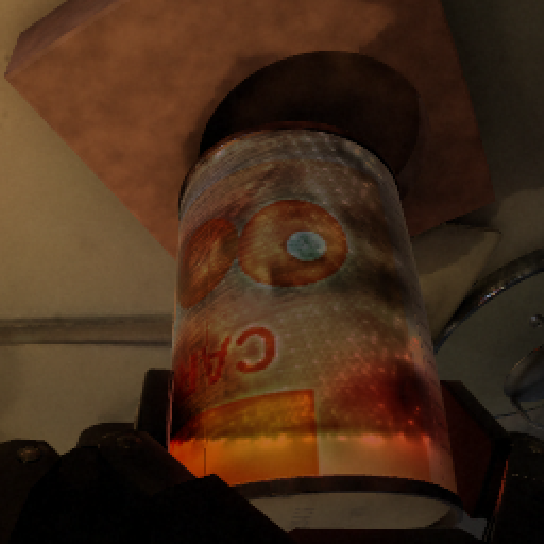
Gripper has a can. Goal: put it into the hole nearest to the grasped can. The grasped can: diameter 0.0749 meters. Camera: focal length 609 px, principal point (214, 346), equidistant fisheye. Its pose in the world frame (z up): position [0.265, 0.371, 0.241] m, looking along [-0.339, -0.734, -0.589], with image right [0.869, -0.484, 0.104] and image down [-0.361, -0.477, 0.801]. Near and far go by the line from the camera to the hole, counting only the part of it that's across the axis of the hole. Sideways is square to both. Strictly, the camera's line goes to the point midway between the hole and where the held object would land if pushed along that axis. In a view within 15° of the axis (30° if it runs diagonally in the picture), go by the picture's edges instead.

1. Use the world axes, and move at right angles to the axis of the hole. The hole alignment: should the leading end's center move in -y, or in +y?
+y

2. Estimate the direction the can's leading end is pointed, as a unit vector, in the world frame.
[0.14, 0.02, -0.99]

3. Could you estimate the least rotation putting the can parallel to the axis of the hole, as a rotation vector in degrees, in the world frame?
[-1, 8, 0]

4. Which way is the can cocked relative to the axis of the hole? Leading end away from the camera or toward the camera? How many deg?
toward, 2.5 degrees

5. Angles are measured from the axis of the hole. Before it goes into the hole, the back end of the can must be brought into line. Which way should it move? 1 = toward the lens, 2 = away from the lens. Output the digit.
1

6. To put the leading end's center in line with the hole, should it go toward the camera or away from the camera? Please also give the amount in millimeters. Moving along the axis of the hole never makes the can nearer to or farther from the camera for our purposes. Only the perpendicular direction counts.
toward, 10.6 mm

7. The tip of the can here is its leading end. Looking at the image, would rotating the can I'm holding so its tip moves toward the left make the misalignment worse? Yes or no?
No

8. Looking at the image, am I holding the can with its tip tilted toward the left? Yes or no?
No
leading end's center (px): (289, 208)
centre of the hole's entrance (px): (318, 157)
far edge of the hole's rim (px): (341, 236)
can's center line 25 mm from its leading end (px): (295, 265)
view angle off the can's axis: 46.0 degrees
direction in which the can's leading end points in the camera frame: [0.01, -0.85, 0.52]
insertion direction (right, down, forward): [-0.10, -0.80, 0.59]
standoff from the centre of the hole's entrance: 8.1 mm
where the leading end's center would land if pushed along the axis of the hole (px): (285, 192)
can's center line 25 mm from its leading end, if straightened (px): (304, 260)
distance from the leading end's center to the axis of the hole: 18.0 mm
